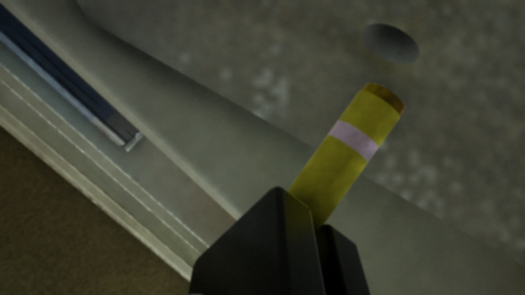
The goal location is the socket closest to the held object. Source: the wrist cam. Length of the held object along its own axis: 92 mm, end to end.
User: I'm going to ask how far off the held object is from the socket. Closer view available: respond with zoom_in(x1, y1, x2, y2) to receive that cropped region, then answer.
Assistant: zoom_in(200, 0, 480, 280)
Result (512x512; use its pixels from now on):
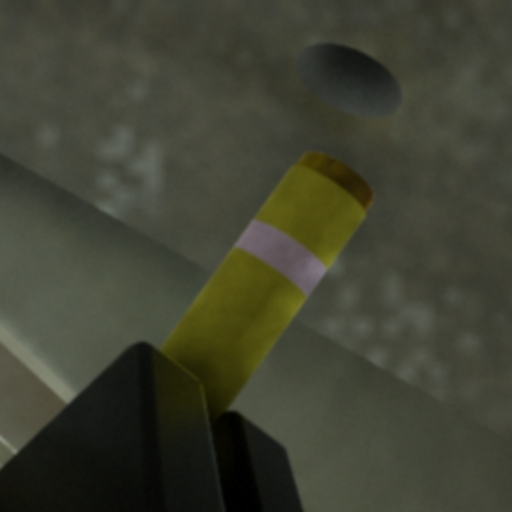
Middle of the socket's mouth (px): (347, 82)
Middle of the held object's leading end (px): (340, 173)
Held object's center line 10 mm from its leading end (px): (277, 262)
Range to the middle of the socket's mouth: 7.4 cm
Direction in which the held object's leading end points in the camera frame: [0.59, -0.81, 0.05]
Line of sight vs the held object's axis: 73 degrees
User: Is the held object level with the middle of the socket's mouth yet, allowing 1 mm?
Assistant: No
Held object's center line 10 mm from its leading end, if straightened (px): (291, 264)
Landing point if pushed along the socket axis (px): (361, 135)
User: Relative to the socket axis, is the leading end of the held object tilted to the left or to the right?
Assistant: Right
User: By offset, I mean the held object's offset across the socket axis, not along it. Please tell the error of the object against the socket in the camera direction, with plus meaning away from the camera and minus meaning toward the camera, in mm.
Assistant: +6.9 mm
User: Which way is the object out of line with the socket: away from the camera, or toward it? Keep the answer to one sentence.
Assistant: It is out of line away from the camera.
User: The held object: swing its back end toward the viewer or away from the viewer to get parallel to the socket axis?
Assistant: Toward
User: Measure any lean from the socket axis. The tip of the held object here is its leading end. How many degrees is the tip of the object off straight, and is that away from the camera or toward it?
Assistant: 11°, toward the camera
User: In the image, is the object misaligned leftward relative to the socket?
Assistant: No
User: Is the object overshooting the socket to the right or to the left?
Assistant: right
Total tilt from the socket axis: 13 degrees
